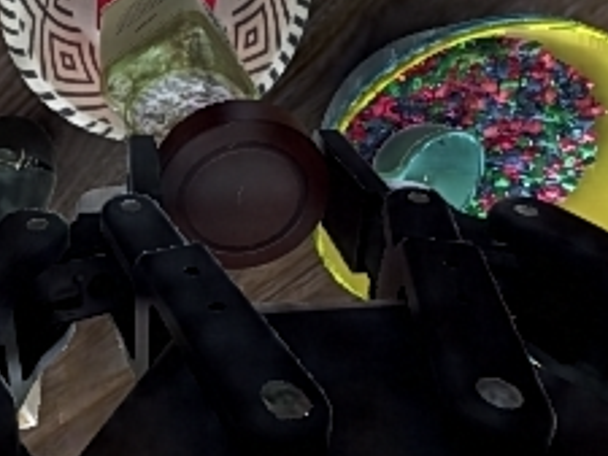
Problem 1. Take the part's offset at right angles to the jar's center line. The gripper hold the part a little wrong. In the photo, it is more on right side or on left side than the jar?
Right side
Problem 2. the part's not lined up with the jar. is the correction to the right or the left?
to the left
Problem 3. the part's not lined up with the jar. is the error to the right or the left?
to the right
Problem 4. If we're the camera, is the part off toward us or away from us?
away from us
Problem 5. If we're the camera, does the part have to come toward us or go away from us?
toward us
